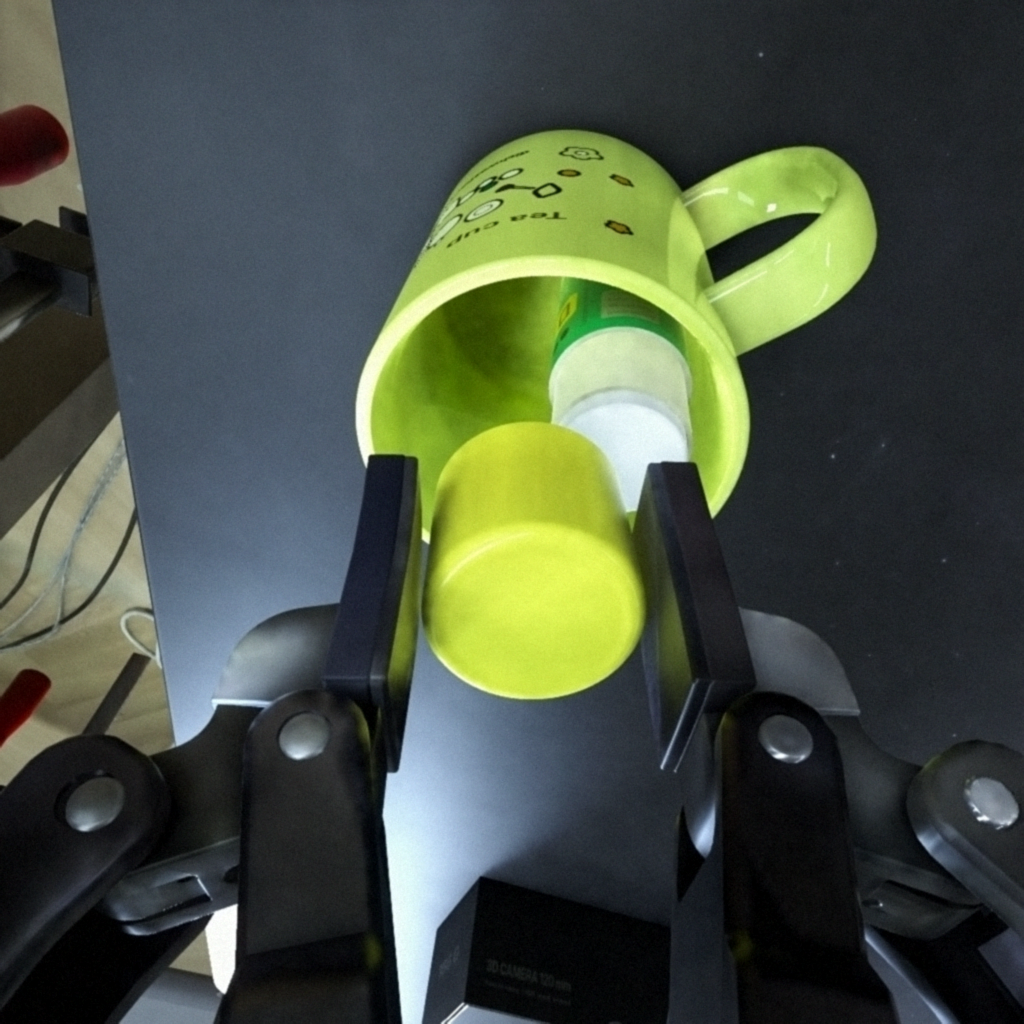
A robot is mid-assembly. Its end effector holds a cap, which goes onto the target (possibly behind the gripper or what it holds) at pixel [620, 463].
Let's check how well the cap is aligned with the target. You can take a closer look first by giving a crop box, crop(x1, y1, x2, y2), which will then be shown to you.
crop(240, 240, 750, 750)
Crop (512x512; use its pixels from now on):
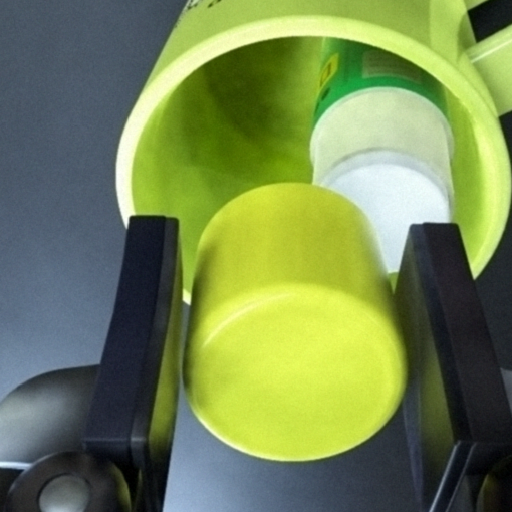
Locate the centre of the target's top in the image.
(381, 224)
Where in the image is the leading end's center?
(289, 266)
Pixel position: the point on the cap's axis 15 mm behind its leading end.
(292, 320)
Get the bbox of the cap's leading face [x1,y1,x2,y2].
[196, 181, 383, 340]
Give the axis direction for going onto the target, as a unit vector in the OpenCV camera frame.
[0.10, -0.64, 0.76]
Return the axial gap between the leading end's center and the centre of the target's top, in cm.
1.9
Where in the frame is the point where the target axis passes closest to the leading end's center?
(383, 291)
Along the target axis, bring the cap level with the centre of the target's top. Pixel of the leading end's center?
(297, 200)
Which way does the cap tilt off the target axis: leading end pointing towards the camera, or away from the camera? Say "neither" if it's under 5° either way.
Away
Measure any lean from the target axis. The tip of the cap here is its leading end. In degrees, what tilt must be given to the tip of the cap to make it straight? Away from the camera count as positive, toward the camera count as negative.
-7°
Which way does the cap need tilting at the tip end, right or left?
Right
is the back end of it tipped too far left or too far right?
right
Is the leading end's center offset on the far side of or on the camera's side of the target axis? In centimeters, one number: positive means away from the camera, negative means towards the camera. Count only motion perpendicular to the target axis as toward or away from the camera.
-0.4
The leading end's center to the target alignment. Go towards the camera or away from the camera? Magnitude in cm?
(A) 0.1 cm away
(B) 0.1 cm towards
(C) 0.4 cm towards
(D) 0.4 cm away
D
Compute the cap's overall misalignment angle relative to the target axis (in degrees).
9
